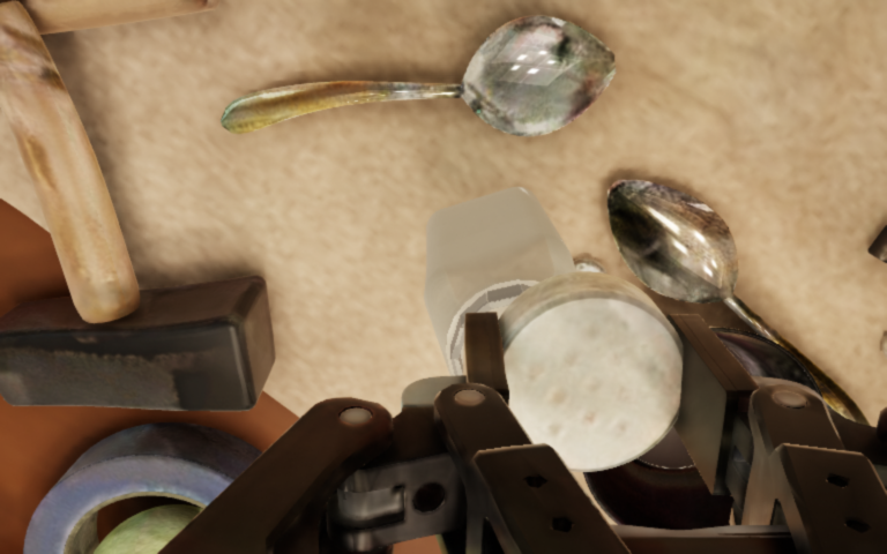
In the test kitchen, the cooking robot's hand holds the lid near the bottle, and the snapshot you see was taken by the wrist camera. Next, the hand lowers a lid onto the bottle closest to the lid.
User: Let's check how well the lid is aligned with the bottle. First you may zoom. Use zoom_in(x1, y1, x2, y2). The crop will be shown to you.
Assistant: zoom_in(370, 174, 750, 554)
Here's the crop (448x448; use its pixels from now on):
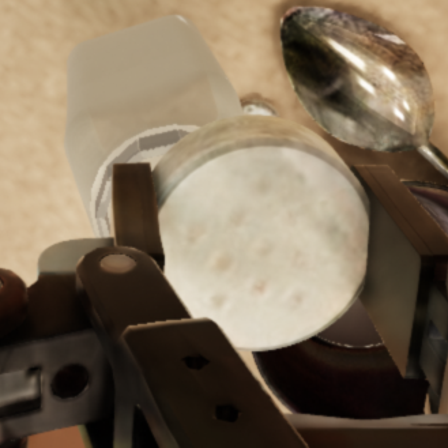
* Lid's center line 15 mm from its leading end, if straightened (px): (259, 249)
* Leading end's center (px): (245, 215)
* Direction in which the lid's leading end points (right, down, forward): [-0.01, -0.30, 0.95]
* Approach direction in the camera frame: [0.00, -0.30, 0.95]
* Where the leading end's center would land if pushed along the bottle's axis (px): (227, 171)
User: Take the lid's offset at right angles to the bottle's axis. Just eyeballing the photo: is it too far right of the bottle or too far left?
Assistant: It's too far right.
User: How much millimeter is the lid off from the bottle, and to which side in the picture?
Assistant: 13 mm to the right
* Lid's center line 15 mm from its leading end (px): (260, 249)
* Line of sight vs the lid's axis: 25°
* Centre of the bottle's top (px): (177, 219)
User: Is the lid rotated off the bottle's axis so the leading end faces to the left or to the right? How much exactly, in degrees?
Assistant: Left, 1°
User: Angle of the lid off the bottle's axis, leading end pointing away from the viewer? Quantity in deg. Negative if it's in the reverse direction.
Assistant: 0
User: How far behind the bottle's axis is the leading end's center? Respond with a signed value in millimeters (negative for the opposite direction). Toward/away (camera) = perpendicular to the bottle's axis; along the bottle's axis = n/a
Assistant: -7
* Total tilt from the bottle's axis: 1°
